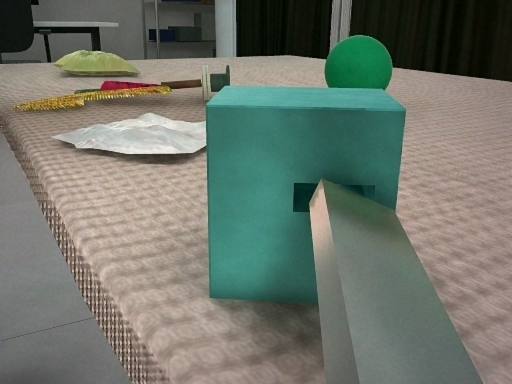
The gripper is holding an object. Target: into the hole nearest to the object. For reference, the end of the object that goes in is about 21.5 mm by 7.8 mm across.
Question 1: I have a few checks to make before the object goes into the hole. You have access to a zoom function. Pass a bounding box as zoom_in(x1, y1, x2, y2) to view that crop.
zoom_in(270, 150, 490, 370)
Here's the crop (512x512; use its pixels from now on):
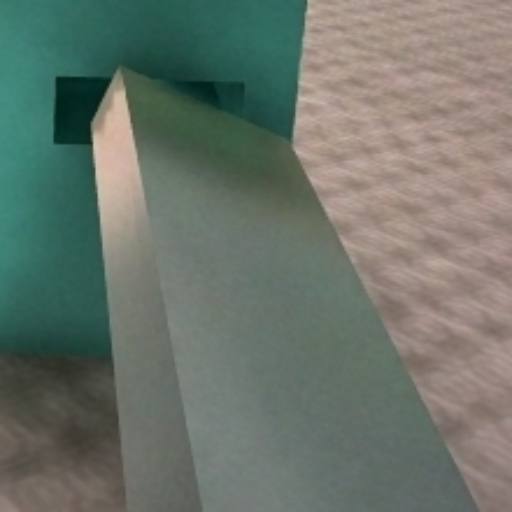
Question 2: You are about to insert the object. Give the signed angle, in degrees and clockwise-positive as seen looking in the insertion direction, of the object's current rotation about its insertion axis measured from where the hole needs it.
+23°
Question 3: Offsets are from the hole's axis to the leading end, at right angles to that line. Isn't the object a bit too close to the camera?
No
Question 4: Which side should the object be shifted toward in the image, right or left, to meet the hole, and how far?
Left, 4 mm
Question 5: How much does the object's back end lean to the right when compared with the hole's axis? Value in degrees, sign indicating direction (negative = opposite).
0
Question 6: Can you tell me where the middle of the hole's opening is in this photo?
(147, 113)
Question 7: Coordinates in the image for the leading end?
(189, 131)
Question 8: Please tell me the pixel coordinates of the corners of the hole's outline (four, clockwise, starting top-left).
(55, 76), (245, 82), (239, 150), (53, 143)
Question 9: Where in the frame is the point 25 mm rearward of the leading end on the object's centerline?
(217, 221)
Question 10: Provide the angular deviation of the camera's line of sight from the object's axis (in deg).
21
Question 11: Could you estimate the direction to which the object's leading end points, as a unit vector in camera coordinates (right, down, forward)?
[0.07, -0.32, 0.94]
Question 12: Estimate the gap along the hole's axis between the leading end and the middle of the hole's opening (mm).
4
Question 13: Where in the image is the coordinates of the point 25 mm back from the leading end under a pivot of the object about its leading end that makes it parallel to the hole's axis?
(215, 220)
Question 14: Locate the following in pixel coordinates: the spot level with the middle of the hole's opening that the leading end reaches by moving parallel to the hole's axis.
(185, 118)
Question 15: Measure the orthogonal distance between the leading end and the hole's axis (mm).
5
